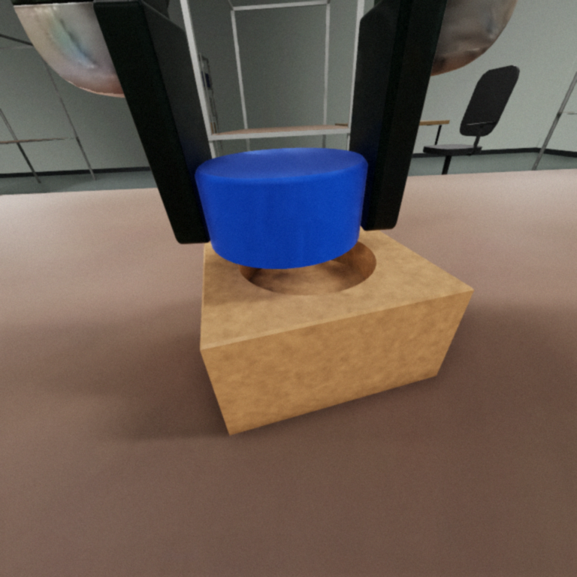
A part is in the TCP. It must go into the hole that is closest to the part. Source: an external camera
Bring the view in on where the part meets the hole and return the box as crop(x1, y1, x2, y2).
crop(90, 80, 440, 430)
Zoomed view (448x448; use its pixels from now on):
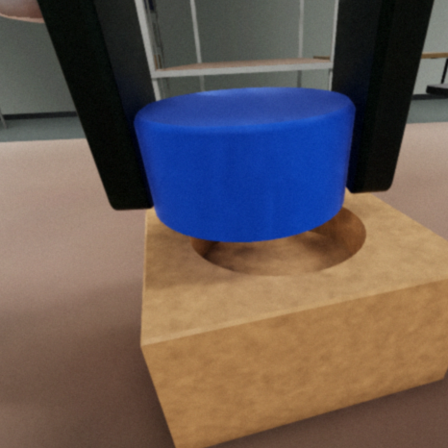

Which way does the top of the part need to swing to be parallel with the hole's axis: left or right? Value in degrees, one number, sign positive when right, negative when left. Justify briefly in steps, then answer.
Leading end at x=248, y=193
10 mm back along its center line: x=245, y=143
If it were straight, that would be at x=246, y=142
The difference has a component of 0.1 px left
At about 5.32 px/mm, that's 0.1 / 5.32 = 0.0 mm
Its top leans asin(0.0 / 10) = 0° that way
Answer: 0

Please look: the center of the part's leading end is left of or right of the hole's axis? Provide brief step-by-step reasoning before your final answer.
Leading end at x=248, y=193, hole at x=276, y=226
Gap along the axis ≈ 8.6 mm
Pushed straight in, it lands at x=251, y=231
Its miss has a component of 25.2 px left
Scale that way ≈ 4.49 px/mm
Offset = 25.2 / 4.49 = 5.6 mm
Answer: left

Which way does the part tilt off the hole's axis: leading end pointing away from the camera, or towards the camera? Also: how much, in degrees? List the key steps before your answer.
Leading end at x=248, y=193
10 mm back along its center line: x=245, y=143
If it were straight, that would be at x=246, y=142
The difference has a component of 0.5 px towards the camera
At about 1.26 px/mm, that's 0.5 / 1.26 = 0.4 mm
Its top leans asin(0.4 / 10) = 2° that way, so its leading end points away from the camera
Answer: away, 2°

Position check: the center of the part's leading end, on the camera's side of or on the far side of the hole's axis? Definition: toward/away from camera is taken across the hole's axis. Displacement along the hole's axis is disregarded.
camera's side

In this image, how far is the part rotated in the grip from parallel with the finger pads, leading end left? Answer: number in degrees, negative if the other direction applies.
0

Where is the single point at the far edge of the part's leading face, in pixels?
x=250, y=163

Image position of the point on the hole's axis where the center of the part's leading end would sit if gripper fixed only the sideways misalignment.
x=275, y=189

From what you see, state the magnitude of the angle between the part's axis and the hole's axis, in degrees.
2°
